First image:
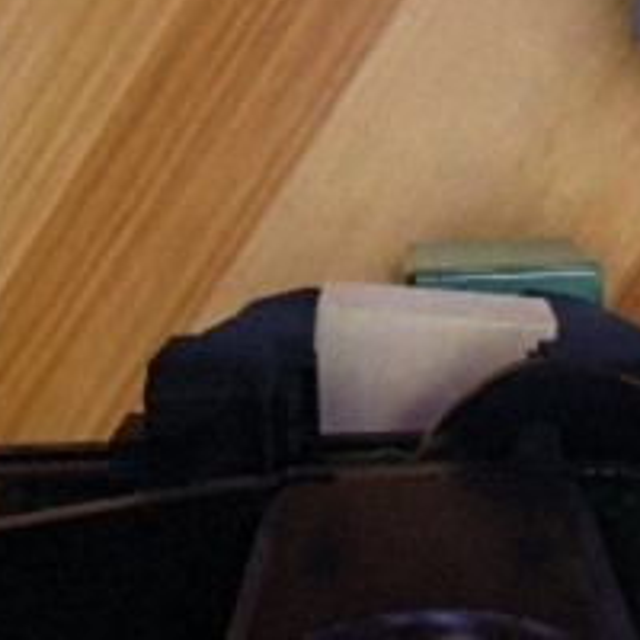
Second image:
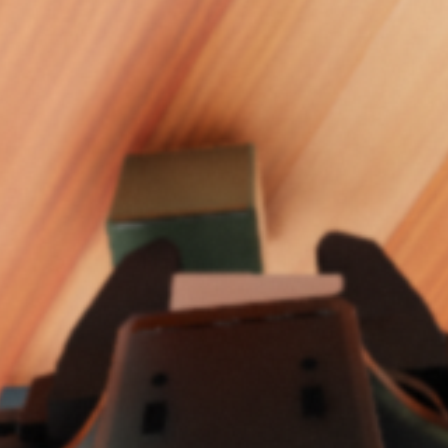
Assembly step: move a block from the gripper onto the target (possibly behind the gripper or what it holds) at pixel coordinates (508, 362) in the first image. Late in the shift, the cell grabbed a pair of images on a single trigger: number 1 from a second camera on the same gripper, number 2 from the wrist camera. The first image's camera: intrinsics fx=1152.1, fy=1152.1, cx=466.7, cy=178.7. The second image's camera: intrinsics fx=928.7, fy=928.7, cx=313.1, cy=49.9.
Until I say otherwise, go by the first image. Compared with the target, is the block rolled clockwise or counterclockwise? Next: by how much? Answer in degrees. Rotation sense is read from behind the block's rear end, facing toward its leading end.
clockwise, 8°

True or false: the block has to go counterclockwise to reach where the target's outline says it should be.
True.

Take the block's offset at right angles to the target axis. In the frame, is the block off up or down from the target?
up

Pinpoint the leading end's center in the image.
[425, 394]

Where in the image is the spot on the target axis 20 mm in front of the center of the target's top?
[522, 399]

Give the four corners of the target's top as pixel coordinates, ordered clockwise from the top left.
[406, 270], [604, 263], [608, 451], [412, 460]

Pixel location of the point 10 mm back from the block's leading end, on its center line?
[425, 416]

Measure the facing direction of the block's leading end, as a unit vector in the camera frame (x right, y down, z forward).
[-0.05, -0.08, 1.00]

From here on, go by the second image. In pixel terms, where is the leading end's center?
[254, 339]

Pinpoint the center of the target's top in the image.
[189, 278]

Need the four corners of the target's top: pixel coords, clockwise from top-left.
[102, 222], [257, 207], [270, 330], [124, 345]

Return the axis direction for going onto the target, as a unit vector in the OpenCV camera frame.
[-0.06, -0.36, 0.93]

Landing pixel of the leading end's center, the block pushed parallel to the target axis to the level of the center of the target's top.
[254, 276]

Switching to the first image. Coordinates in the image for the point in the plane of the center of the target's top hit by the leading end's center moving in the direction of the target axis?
[422, 358]
